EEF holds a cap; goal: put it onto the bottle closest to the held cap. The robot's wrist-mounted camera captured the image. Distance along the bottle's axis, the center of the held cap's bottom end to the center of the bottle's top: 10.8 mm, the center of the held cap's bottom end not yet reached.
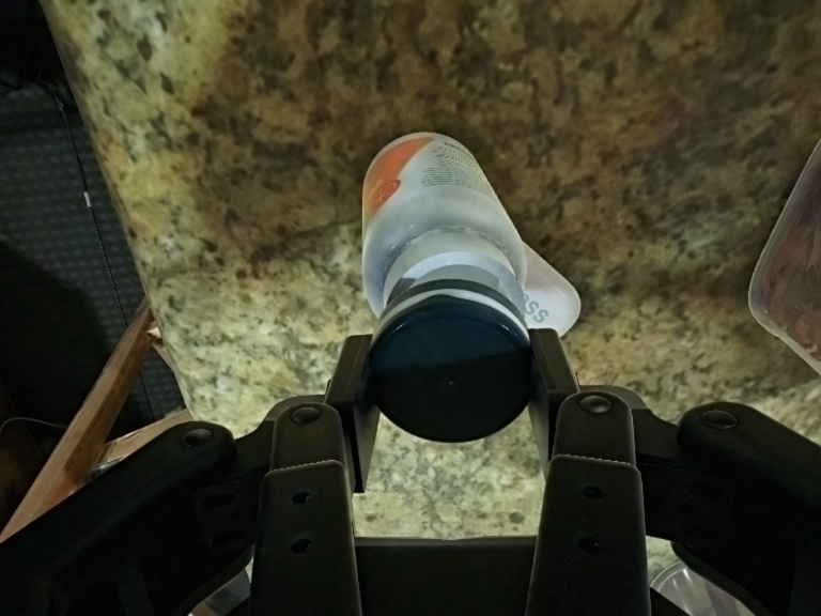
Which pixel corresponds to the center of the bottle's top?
(455, 316)

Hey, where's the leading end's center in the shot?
(450, 348)

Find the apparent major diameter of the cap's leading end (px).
158 px

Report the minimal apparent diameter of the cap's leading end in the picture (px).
132 px

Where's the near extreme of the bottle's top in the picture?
(442, 253)

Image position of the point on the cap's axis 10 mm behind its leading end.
(450, 371)

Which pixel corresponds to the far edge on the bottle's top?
(467, 372)

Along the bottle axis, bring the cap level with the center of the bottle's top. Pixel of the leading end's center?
(446, 325)

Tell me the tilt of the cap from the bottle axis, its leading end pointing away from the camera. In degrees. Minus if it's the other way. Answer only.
2

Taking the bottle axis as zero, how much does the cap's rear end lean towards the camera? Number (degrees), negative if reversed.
2

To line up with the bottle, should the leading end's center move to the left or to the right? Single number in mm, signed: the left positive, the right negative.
-3.1

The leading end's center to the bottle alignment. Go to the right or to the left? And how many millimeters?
Right, 3.1 mm

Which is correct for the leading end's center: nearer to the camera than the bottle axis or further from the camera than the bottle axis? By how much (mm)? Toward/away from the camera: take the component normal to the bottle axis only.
Further, 2.3 mm

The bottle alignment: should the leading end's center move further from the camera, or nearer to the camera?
Nearer
